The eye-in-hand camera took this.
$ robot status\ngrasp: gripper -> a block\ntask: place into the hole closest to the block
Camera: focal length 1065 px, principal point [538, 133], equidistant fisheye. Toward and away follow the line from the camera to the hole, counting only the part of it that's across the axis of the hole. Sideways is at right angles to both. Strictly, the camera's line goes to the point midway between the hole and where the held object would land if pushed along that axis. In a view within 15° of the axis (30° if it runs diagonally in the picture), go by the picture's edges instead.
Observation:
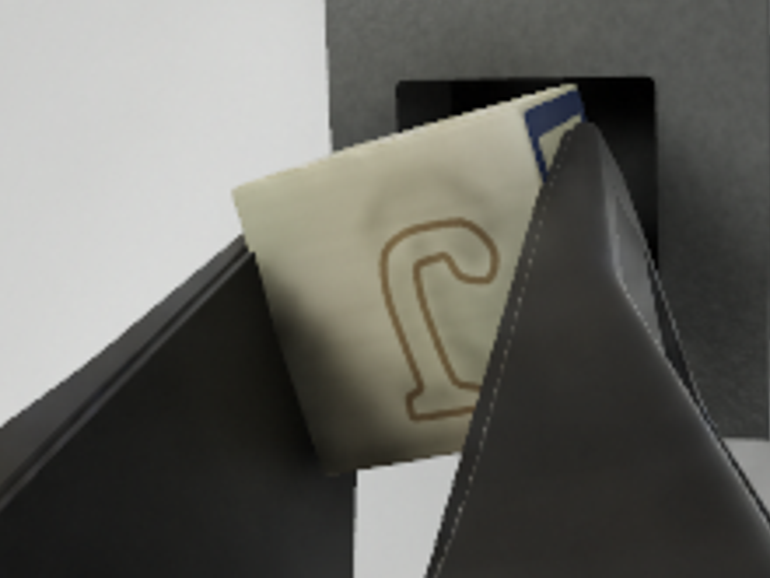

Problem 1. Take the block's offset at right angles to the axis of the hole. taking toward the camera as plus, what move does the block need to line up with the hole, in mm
+4 mm
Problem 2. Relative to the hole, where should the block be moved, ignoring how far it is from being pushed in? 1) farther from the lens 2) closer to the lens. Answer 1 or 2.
2
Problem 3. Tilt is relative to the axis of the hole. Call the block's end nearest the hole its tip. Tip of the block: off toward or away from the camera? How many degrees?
Away, 4.4°
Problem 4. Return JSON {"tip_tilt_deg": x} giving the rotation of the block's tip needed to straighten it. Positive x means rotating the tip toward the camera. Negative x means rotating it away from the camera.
{"tip_tilt_deg": 4.4}
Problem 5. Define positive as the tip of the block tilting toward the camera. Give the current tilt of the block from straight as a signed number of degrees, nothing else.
-4.4
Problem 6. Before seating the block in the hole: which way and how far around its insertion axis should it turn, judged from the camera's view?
clockwise 14.7°
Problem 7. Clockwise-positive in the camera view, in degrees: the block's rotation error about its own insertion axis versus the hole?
-14.7°
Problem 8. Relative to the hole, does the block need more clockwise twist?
Yes.
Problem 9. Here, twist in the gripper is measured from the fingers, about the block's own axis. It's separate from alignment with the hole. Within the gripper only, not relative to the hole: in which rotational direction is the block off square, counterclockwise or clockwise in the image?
Counterclockwise
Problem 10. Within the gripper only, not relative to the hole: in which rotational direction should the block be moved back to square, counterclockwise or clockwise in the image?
Clockwise
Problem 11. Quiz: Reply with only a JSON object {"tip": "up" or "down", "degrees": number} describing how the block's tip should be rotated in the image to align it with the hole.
{"tip": "down", "degrees": 3.0}
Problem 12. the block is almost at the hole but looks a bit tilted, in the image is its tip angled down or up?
its tip is angled up.
